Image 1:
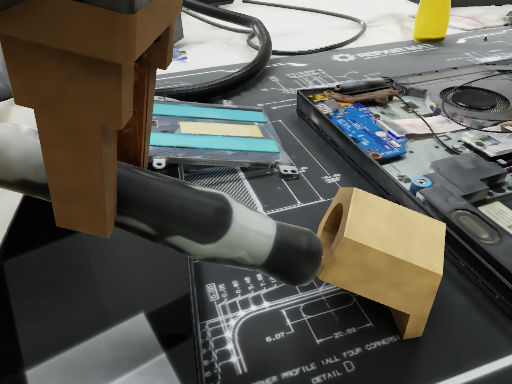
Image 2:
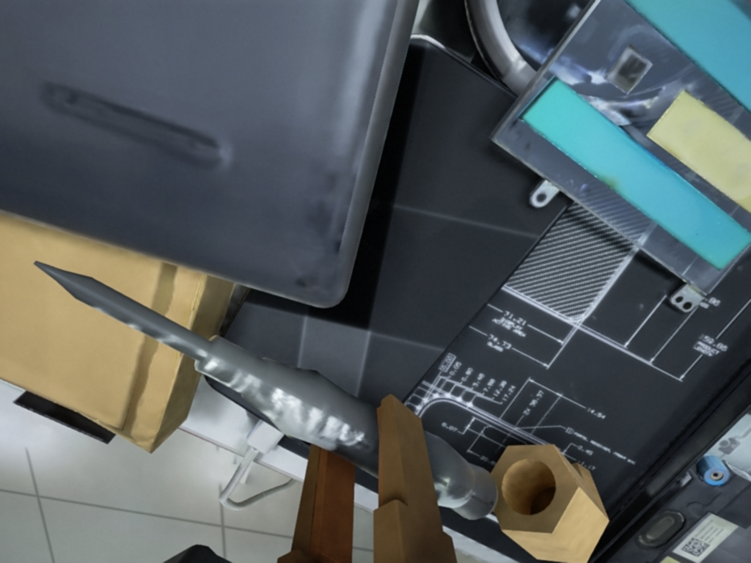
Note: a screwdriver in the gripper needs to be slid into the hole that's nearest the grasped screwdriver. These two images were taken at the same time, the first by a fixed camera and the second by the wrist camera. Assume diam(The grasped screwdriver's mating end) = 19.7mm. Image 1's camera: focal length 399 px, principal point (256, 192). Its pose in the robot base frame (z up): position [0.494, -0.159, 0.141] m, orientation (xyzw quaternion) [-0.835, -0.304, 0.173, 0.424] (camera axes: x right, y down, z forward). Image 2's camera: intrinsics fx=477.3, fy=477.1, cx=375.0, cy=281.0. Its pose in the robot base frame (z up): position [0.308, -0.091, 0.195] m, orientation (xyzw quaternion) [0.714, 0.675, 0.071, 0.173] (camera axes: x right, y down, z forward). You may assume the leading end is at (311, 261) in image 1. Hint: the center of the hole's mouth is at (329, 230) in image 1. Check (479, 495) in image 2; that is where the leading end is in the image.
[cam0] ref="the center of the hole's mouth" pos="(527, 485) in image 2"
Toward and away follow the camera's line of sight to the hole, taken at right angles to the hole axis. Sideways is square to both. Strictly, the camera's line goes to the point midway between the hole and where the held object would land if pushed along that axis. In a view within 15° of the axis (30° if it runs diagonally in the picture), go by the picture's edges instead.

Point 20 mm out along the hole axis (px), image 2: (504, 462)
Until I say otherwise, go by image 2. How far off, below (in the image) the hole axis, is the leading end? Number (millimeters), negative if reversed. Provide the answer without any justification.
15
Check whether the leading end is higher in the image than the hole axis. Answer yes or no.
No
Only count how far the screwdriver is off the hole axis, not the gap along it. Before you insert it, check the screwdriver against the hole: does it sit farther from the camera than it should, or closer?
Farther
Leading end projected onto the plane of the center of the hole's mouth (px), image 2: (486, 500)
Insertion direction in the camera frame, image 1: [0.93, 0.37, 0.04]
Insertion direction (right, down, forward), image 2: [0.57, 0.62, 0.53]
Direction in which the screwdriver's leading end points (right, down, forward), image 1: [0.92, 0.35, 0.18]
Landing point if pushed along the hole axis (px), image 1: (326, 267)
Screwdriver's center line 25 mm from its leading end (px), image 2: (441, 475)
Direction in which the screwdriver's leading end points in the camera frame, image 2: [0.66, 0.52, 0.54]
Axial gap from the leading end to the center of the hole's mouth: 5 mm
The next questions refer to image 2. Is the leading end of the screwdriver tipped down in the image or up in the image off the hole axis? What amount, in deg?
8 degrees up
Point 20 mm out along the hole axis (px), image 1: (276, 208)
